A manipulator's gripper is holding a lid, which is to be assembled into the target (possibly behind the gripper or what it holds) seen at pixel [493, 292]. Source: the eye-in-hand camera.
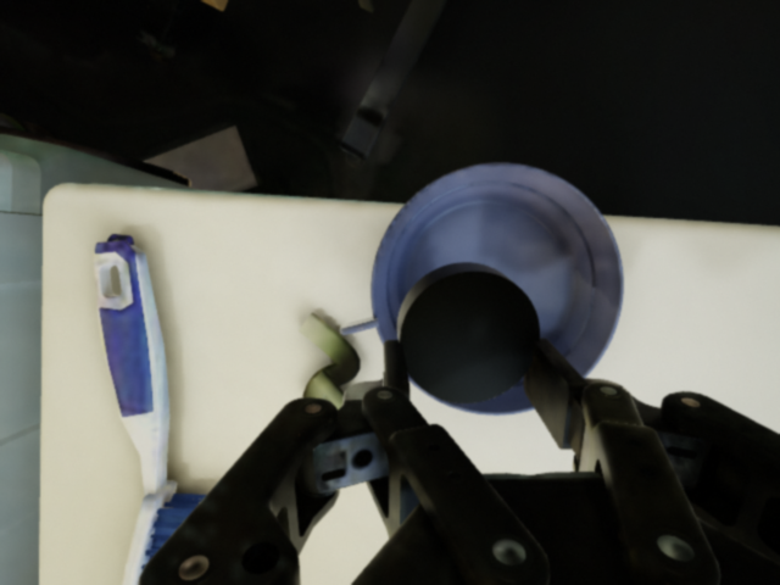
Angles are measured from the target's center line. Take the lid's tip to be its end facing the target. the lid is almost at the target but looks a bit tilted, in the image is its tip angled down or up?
its tip is angled up.
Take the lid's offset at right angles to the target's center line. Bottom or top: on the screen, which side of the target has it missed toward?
bottom
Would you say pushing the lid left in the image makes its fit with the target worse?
Yes
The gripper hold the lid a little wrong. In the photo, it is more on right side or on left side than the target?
Left side
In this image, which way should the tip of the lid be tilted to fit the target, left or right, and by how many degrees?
Right, 10 degrees
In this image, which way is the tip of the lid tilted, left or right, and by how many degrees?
Left, 10 degrees
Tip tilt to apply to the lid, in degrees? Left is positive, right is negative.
-10°
